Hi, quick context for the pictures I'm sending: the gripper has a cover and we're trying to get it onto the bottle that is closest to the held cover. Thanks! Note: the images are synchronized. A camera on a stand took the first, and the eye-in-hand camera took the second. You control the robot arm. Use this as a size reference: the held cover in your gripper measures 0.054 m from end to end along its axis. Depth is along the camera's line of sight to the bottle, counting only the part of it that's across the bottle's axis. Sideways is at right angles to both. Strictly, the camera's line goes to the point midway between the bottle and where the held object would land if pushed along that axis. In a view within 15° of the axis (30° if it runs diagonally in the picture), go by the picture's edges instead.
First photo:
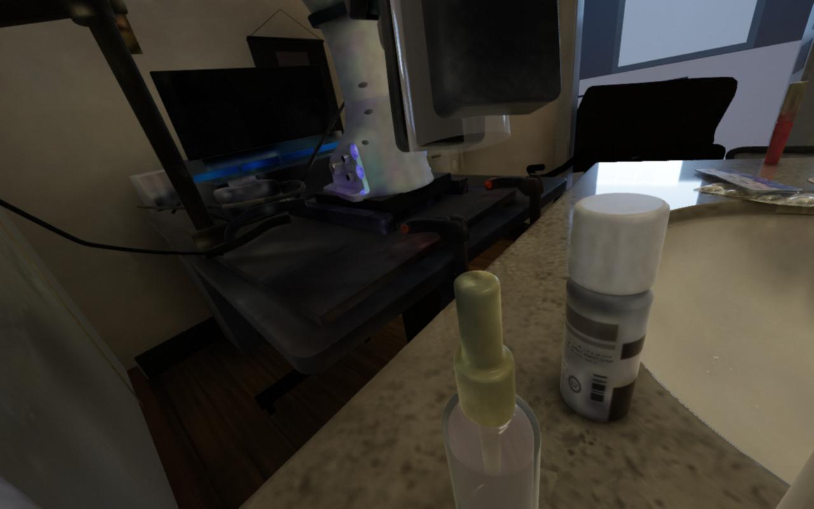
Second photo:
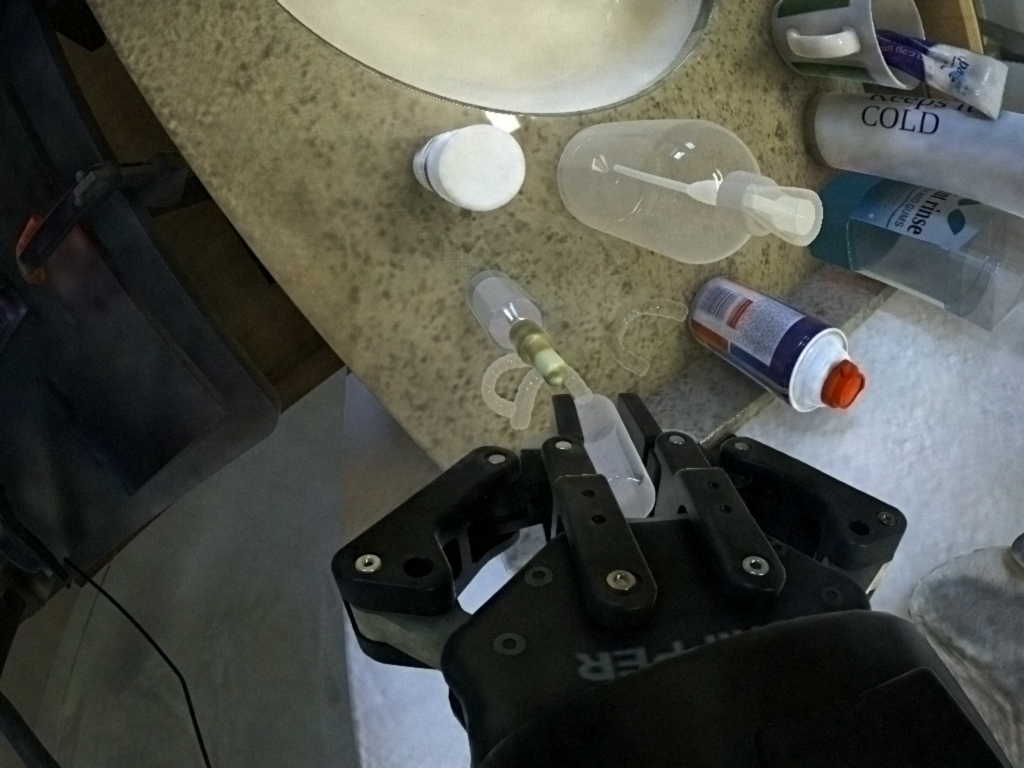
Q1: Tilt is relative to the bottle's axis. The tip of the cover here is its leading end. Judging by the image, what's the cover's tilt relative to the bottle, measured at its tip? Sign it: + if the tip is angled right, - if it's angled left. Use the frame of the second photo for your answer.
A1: 8°

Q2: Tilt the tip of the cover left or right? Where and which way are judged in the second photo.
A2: Left

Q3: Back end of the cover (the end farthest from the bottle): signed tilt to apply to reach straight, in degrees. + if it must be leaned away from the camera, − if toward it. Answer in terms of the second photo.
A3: 14°

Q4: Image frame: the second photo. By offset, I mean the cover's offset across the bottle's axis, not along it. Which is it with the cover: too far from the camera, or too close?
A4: Too far from the camera, 1.5 mm.
